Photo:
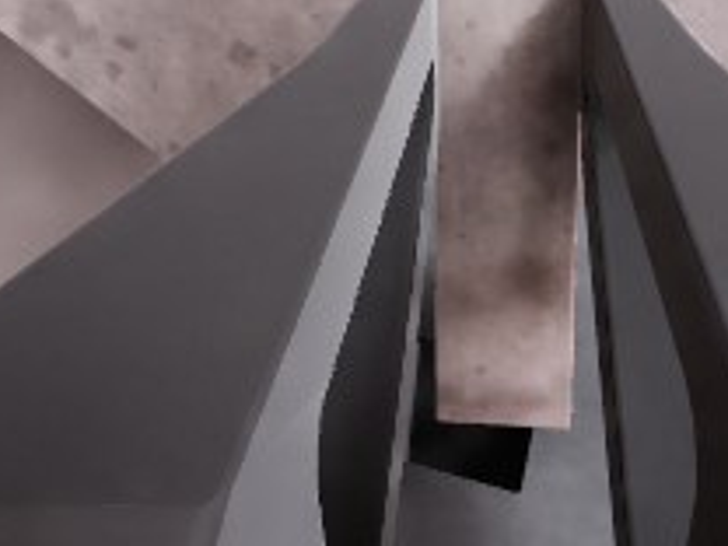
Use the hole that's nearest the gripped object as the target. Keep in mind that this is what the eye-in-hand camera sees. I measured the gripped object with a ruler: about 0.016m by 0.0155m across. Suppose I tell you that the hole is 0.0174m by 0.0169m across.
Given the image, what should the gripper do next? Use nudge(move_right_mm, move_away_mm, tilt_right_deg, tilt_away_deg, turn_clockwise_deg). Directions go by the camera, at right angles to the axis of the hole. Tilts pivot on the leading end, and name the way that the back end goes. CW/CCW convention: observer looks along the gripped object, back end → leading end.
nudge(-4.3, -0.3, 6, -4, 9)
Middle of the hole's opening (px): (466, 409)
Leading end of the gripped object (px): (505, 372)
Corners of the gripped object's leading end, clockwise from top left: (449, 321), (568, 326), (570, 431), (435, 425)
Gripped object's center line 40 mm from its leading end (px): (510, 79)
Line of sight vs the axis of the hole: 40°
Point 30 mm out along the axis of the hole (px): (491, 211)
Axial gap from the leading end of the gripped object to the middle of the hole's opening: 6.4 mm
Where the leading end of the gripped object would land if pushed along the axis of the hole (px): (500, 412)
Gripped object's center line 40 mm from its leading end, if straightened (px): (542, 97)
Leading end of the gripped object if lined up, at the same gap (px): (471, 369)
